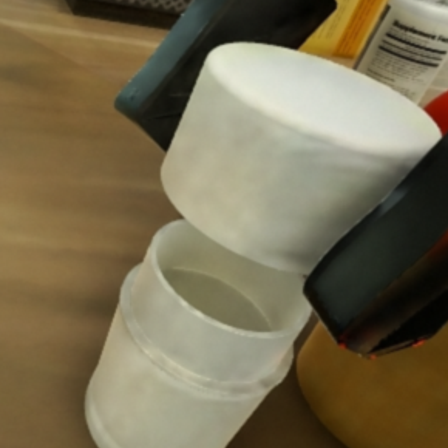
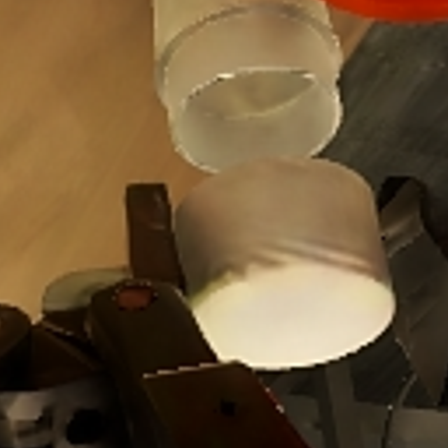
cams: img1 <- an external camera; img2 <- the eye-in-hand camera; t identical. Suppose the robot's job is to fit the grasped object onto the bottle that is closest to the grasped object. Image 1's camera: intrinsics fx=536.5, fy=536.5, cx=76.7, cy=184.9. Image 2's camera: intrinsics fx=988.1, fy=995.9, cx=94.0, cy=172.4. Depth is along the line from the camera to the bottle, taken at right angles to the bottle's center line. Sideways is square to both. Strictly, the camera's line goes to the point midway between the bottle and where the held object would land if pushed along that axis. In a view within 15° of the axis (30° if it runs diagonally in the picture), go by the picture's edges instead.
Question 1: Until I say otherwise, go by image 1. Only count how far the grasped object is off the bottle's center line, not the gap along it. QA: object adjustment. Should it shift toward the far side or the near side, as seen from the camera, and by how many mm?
Far side, 3.2 mm
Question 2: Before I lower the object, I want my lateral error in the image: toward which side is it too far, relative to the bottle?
The left.
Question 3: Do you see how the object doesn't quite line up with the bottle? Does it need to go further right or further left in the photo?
It needs to go further right.
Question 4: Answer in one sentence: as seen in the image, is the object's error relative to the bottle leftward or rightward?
Its error is leftward.
